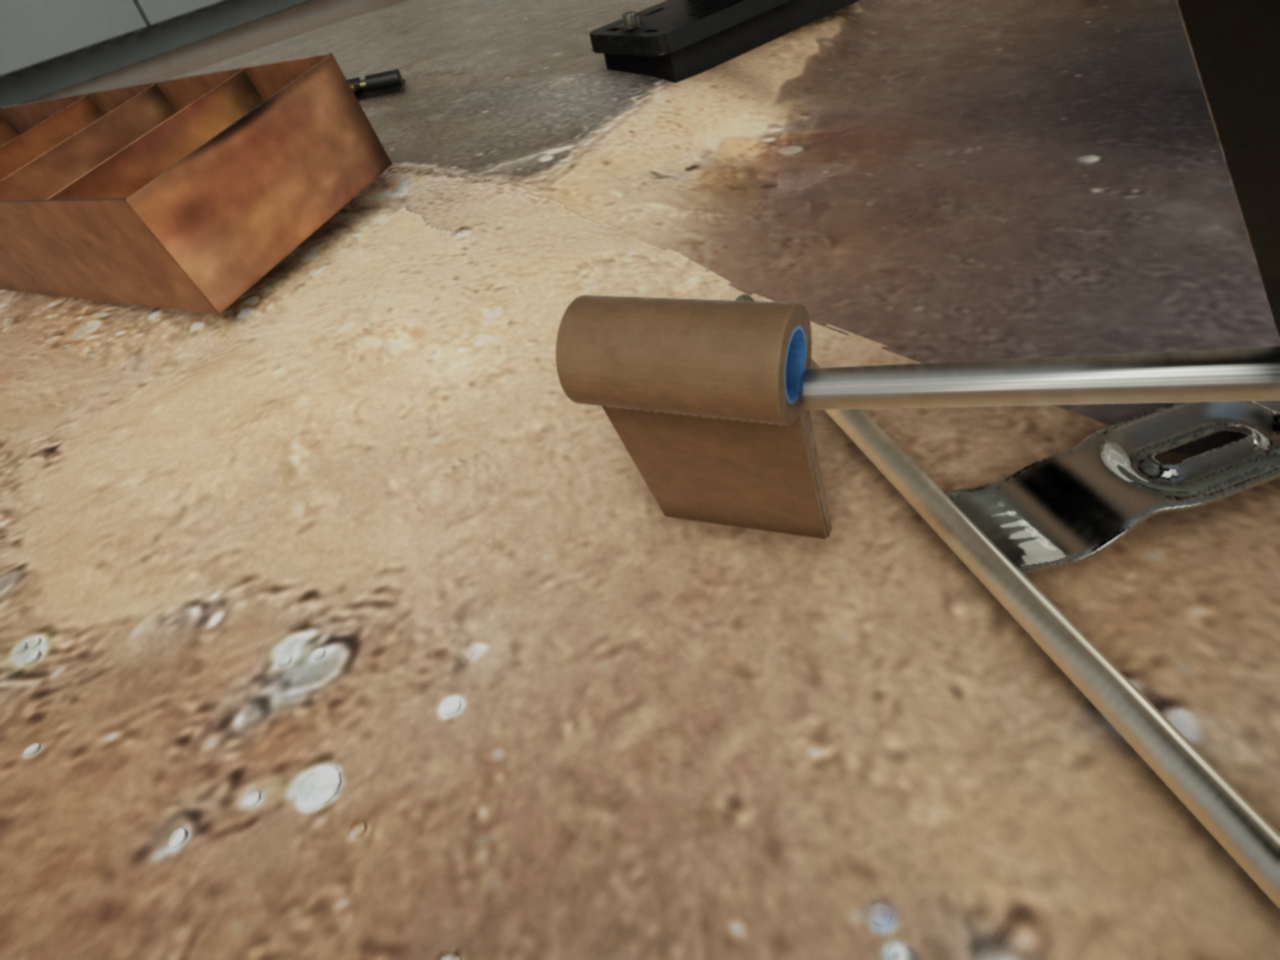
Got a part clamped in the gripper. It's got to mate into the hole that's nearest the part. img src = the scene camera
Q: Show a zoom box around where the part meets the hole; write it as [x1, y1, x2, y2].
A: [760, 290, 970, 500]
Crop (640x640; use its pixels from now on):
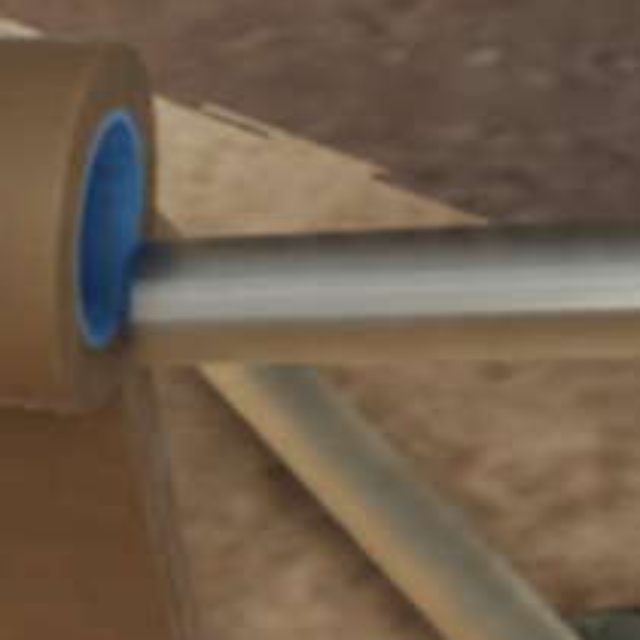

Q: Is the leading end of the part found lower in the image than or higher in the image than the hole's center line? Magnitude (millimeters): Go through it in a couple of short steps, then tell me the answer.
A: Leading end at [128, 303], hole at [109, 228]
Gap along the axis ≈ 1.6 mm
Pushed straight in, it lands at [101, 301]
Its miss has a component of 73.0 px toward the bottom of the picture
Scale that way ≈ 16.94 px/mm
Offset = 73.0 / 16.94 = 4.3 mm
Final answer: 4.3 mm lower

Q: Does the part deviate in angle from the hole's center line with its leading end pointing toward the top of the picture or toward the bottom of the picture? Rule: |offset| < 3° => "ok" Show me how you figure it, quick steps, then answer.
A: Leading end at [128, 303]
20 mm back along its center line: [478, 292]
If it were straight, that would be at [480, 333]
The difference has a component of 40.9 px toward the top of the picture
At about 18.19 px/mm, that's 40.9 / 18.19 = 2.2 mm
Its rear end leans asin(2.2 / 20) = 6° that way, so its leading end points toward the bottom of the picture
Final answer: down

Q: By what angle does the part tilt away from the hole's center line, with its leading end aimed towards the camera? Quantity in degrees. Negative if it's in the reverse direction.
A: -4
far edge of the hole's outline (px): [136, 232]
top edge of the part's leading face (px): [128, 241]
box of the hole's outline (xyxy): [78, 119, 138, 336]
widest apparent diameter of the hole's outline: 219 px
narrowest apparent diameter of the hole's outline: 57 px
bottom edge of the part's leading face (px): [128, 366]
